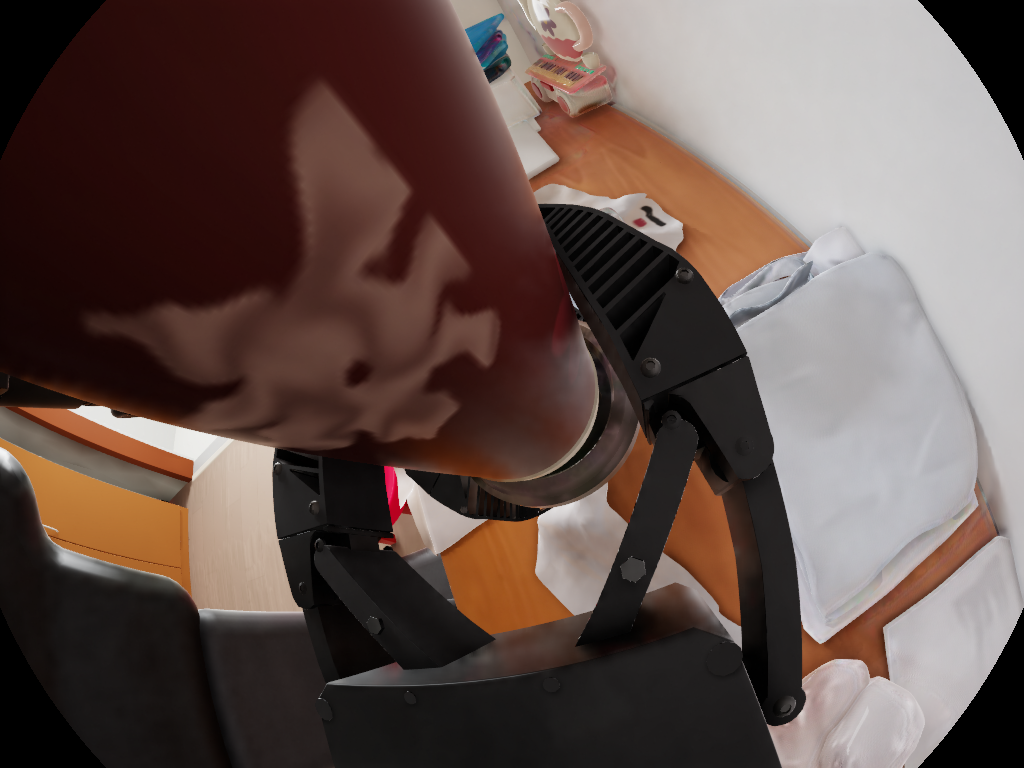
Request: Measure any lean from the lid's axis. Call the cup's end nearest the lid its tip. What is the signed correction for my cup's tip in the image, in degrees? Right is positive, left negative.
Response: 3.2°
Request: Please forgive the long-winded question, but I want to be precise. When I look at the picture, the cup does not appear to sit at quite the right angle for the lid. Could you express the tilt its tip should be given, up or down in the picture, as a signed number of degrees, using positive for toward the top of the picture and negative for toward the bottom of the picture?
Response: -4.3°
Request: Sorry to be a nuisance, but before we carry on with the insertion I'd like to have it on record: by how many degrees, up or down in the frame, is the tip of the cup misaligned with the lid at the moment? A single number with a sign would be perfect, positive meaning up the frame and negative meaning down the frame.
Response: +4.3°
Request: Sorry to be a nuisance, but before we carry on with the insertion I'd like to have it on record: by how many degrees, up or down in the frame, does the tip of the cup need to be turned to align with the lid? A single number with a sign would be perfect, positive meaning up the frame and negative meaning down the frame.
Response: -4.3°
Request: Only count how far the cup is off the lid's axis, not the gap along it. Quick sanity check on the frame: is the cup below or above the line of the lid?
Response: Below
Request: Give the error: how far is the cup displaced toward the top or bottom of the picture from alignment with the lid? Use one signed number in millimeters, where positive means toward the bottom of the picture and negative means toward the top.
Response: +5.9 mm
